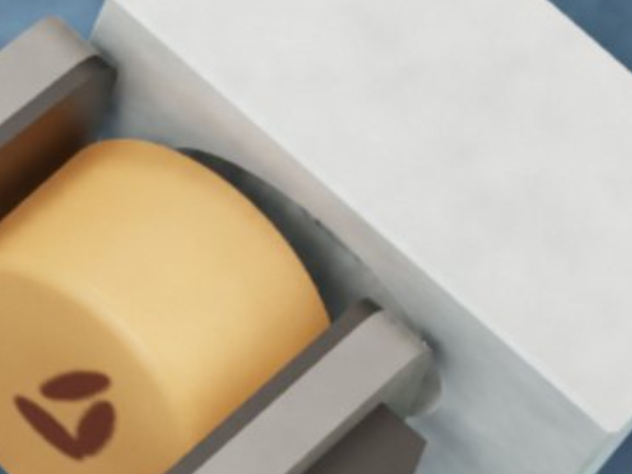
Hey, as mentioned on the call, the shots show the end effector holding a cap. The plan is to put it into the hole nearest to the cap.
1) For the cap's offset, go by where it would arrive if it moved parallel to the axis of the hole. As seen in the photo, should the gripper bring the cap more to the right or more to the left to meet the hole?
It should bring it more to the right.
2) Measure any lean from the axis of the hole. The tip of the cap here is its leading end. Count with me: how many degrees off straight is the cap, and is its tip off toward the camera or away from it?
15 degrees, away from the camera.
